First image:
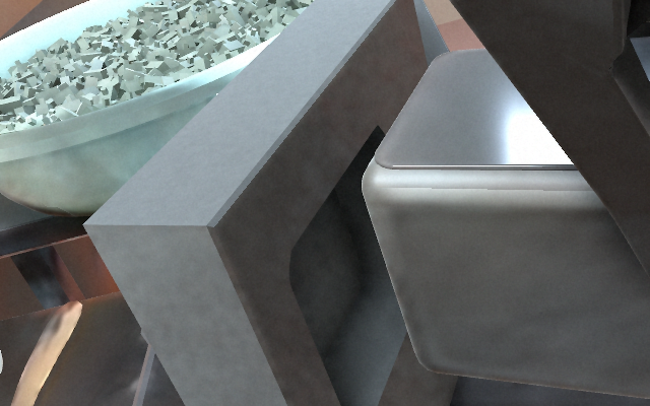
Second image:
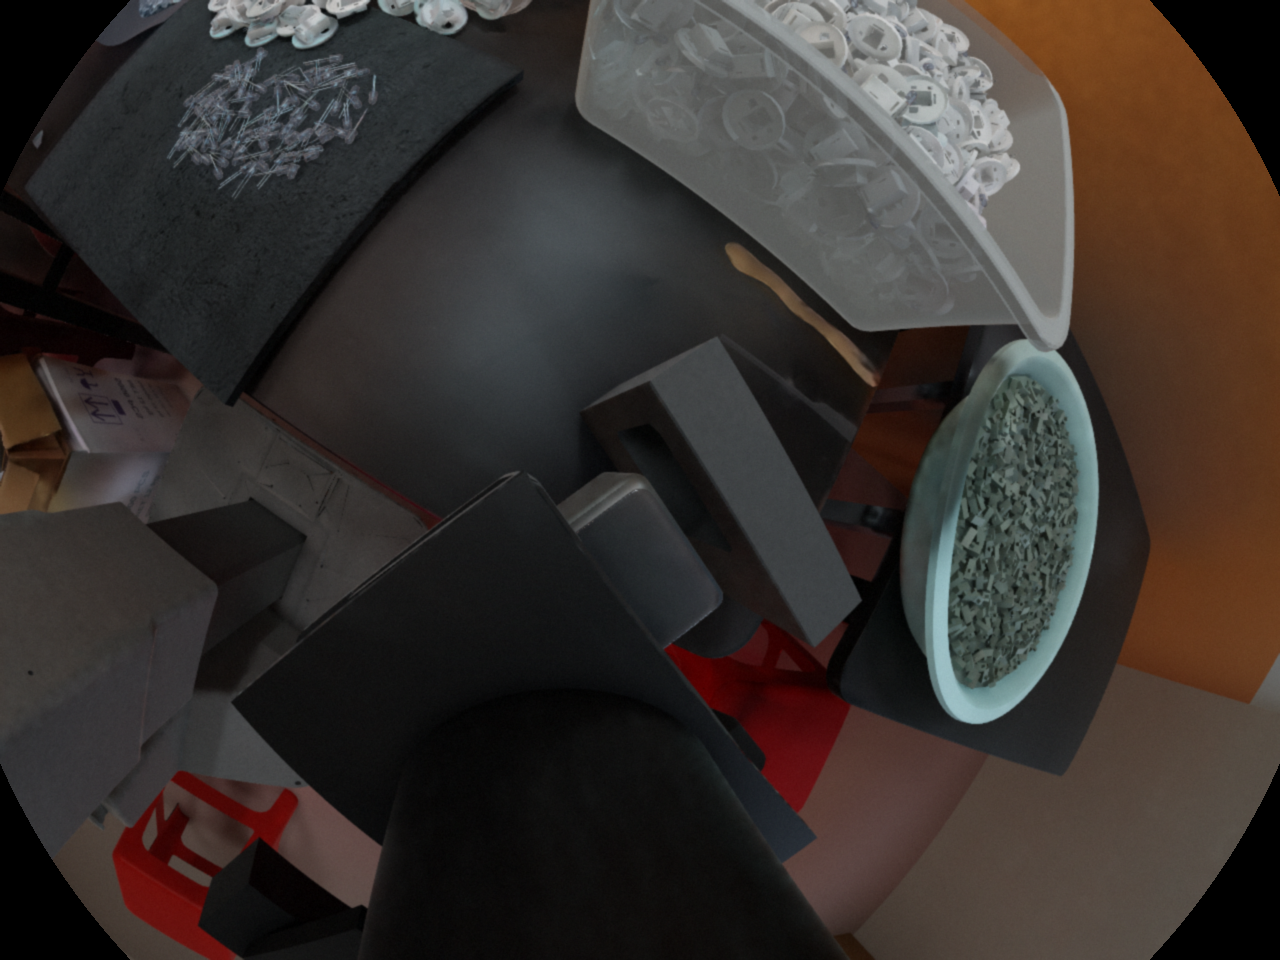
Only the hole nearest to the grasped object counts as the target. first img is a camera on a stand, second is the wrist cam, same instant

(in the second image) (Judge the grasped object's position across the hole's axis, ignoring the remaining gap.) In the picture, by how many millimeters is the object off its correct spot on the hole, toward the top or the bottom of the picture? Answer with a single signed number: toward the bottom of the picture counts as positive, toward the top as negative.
+11 mm
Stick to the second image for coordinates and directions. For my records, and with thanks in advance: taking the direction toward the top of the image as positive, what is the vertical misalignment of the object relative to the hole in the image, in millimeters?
-11 mm
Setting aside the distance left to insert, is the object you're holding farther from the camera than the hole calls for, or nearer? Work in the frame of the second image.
Nearer
